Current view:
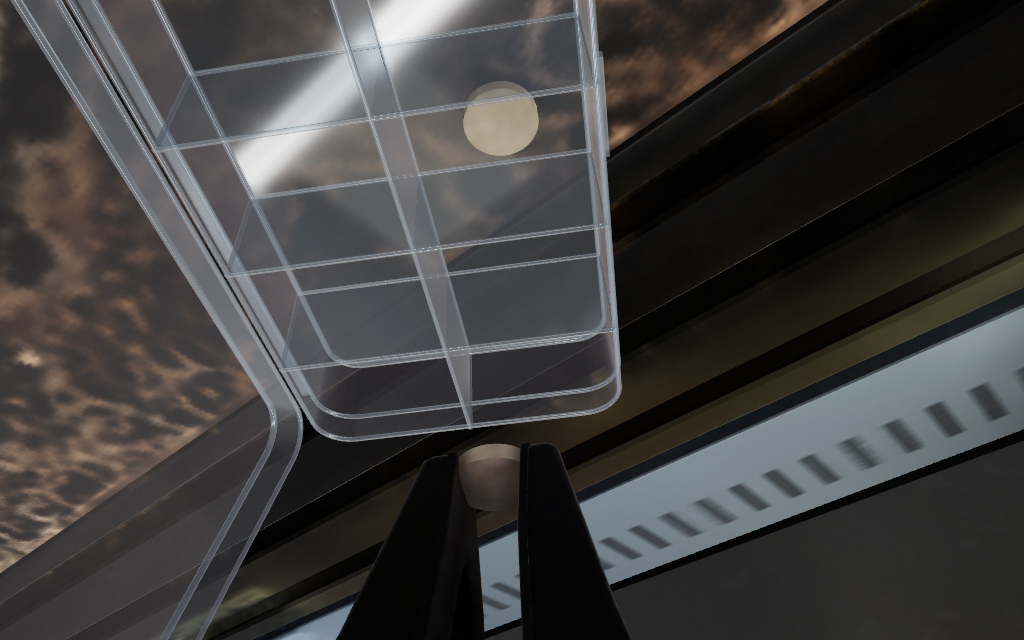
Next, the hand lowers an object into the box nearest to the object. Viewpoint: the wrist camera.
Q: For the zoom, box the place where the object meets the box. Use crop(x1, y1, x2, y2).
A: crop(300, 120, 700, 520)
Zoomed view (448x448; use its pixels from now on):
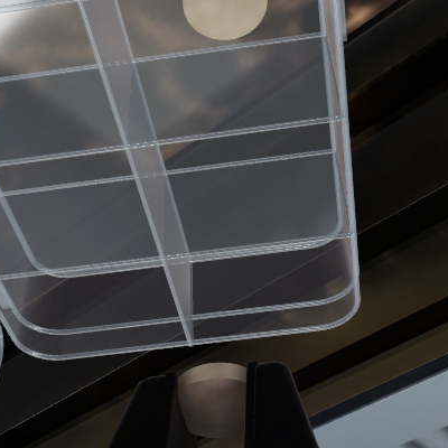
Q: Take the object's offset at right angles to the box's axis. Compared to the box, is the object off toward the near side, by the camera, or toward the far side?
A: Toward the far side, 1.2 mm.
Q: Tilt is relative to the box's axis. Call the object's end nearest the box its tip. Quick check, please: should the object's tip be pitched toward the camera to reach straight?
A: Yes
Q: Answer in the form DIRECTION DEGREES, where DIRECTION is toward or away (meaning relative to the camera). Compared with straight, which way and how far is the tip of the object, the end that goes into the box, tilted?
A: away 7
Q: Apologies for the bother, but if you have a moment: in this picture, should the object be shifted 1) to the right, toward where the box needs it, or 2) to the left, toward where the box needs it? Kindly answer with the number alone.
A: 1
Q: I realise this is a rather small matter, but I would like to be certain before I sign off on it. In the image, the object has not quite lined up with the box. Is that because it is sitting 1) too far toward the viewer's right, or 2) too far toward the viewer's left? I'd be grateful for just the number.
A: 2
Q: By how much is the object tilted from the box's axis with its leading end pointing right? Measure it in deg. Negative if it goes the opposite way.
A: 0
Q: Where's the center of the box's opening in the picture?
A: (246, 193)
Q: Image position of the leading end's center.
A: (218, 385)
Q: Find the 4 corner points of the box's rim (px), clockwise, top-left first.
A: (130, 149), (341, 120), (350, 233), (164, 256)
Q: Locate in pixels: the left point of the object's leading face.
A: (171, 387)
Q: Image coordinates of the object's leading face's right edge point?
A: (265, 383)
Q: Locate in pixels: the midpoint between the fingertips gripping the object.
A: (221, 393)
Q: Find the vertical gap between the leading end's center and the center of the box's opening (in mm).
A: 32.4 mm
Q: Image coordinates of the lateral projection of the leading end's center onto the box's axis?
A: (258, 378)
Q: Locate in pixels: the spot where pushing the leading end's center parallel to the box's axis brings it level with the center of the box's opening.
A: (212, 200)
